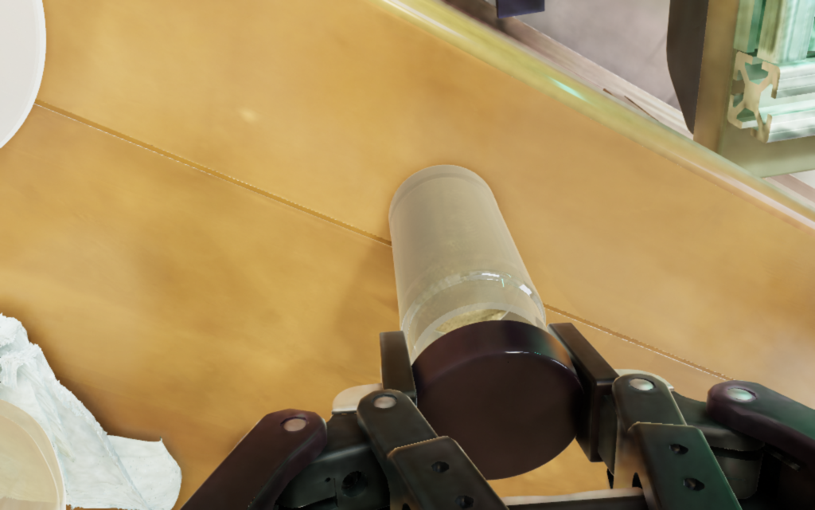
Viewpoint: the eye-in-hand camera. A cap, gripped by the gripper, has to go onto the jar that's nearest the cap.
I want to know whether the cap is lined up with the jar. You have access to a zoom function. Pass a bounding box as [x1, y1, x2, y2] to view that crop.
[300, 230, 580, 510]
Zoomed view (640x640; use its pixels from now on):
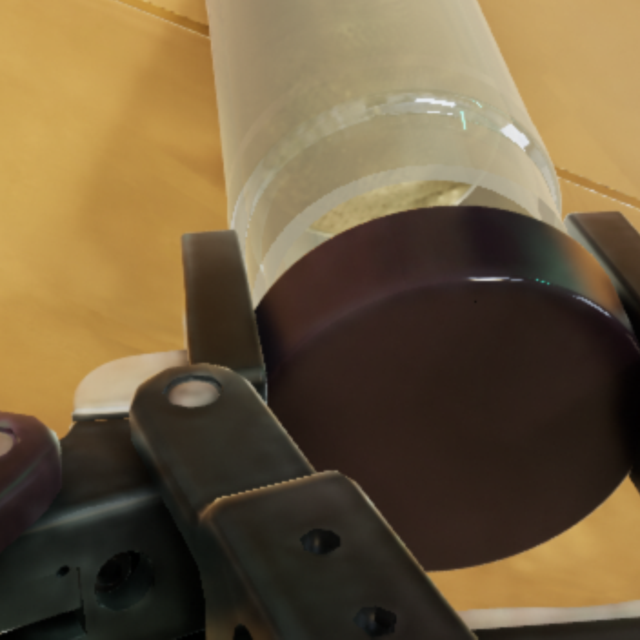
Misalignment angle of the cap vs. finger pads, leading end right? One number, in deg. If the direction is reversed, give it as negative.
-0.2
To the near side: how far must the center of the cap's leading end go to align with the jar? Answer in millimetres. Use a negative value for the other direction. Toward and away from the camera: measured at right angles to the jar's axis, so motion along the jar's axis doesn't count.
2.7
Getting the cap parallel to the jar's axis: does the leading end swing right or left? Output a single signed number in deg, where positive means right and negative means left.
0.3
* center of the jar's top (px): (415, 298)
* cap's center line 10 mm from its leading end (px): (448, 424)
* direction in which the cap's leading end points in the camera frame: [-0.08, -0.52, 0.85]
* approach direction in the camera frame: [-0.08, -0.52, 0.85]
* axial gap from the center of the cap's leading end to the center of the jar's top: 7.3 mm
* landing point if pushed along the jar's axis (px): (418, 314)
